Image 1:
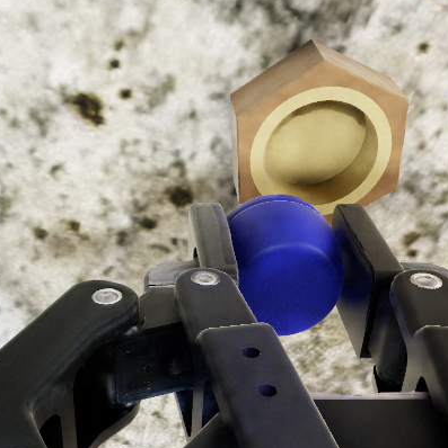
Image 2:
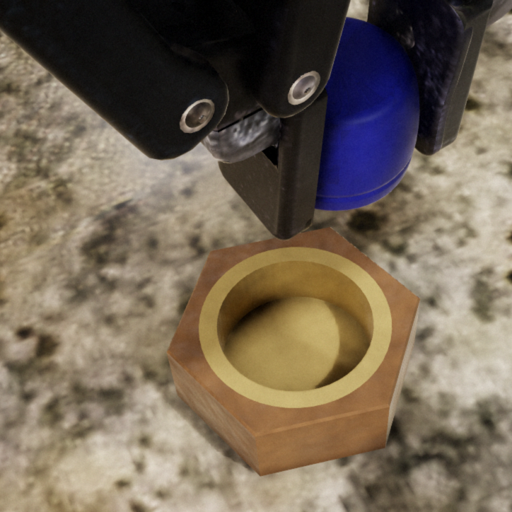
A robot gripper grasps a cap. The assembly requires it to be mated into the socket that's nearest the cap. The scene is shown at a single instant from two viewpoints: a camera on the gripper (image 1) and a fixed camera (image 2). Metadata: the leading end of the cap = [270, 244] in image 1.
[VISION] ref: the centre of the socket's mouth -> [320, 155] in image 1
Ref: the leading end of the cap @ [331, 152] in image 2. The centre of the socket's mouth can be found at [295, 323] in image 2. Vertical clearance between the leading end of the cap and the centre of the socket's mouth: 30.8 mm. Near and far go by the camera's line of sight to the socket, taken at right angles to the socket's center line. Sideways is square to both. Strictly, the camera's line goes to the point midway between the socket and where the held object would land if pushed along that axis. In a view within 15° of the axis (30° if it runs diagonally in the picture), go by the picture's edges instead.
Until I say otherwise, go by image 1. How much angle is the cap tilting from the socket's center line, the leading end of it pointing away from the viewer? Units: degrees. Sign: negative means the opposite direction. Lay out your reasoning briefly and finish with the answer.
If it were straight, the cap would be seen about 35° from end-on
It's seen about 30° from end-on
Its tail end leans 35 - 30 = 5° toward the viewer, so its leading end points away from the viewer
Answer: 5

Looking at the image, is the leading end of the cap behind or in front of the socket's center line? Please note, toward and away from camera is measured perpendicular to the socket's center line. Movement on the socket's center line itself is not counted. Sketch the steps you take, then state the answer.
Image 1: leading end at [270, 244], socket at [320, 155]
Image 2: leading end at [331, 152], socket at [295, 323]
Let g be the gap along the axis, d the offset away from image 1's camera, and s the offset to the right in image 1
s ≈ -20.6 mm
In image 1 it looks 15.0 mm out along the axis: 0.49 g + 0.87 d + 0.09 s = 15.0
In image 2 it looks 8.6 mm across the axis (right is positive): -0.86 d - 0.51 s = 8.6
Solving: g = 30.5 mm, d = 2.2 mm
Answer: Behind

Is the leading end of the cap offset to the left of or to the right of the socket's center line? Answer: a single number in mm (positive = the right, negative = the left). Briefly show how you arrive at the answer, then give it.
Leading end at [270, 244], socket at [320, 155]
Gap along the axis ≈ 30.8 mm
Pushed straight in, it lands at [255, 188]
Its miss has a component of 72.5 px to the left
Scale that way ≈ 3.53 px/mm
Offset = 72.5 / 3.53 = 20.5 mm
Answer: -20.5
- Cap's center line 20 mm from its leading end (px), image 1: [283, 285]
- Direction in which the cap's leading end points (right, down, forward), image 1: [-0.01, -0.55, 0.84]
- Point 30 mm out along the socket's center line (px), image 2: [291, 232]
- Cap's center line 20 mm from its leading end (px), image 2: [338, 78]
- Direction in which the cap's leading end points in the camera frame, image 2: [-0.04, 0.49, 0.87]
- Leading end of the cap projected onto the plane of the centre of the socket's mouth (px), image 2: [331, 250]

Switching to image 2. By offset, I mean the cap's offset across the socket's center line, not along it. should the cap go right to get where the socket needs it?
no

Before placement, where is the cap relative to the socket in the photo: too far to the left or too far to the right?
It's too far to the right.
